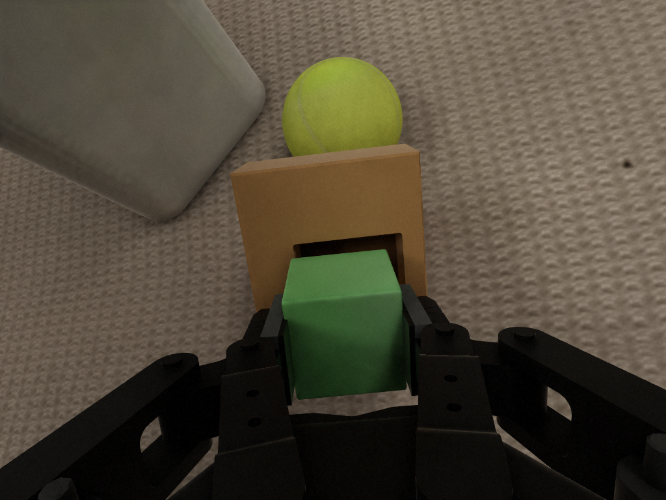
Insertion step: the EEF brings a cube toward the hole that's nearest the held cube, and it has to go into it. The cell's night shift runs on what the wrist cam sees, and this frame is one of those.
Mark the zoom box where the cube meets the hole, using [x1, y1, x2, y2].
[230, 170, 460, 400]
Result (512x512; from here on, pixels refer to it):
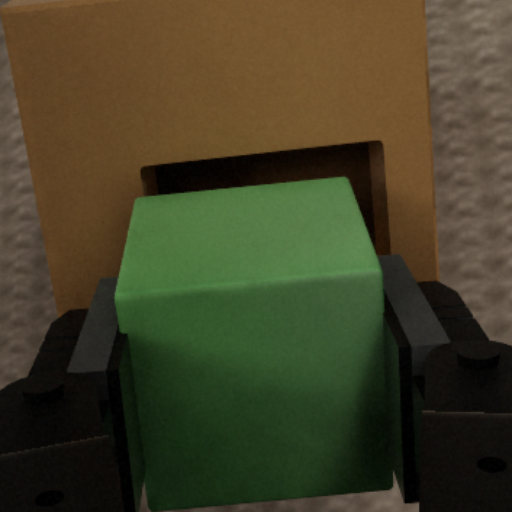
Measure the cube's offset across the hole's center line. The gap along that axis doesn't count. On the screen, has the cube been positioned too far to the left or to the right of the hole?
It has been positioned too far to the left.
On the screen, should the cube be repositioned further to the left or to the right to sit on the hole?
It should be repositioned further to the right.
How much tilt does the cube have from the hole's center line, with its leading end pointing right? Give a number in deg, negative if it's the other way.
-1
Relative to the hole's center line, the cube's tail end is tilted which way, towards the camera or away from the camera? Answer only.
away
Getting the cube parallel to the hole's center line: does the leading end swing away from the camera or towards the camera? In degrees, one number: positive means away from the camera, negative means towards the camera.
2
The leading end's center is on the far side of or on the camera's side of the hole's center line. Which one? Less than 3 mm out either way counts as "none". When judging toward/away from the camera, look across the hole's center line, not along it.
none
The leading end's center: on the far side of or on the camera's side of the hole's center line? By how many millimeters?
2.1 mm to the far side
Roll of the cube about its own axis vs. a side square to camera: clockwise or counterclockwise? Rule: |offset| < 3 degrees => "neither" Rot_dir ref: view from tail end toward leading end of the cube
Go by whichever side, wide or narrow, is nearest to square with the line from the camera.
neither
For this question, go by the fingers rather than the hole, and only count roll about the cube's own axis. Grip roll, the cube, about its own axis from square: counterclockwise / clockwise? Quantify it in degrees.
1 degree counterclockwise
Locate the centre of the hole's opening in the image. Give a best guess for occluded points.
(273, 265)
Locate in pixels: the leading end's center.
(251, 281)
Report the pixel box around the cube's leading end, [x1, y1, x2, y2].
[134, 174, 360, 380]
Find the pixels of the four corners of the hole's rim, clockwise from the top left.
(139, 166), (383, 139), (398, 357), (172, 380)
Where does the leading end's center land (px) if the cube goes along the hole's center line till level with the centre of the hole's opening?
(250, 278)
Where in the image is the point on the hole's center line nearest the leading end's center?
(273, 268)
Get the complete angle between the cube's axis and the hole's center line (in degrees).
2
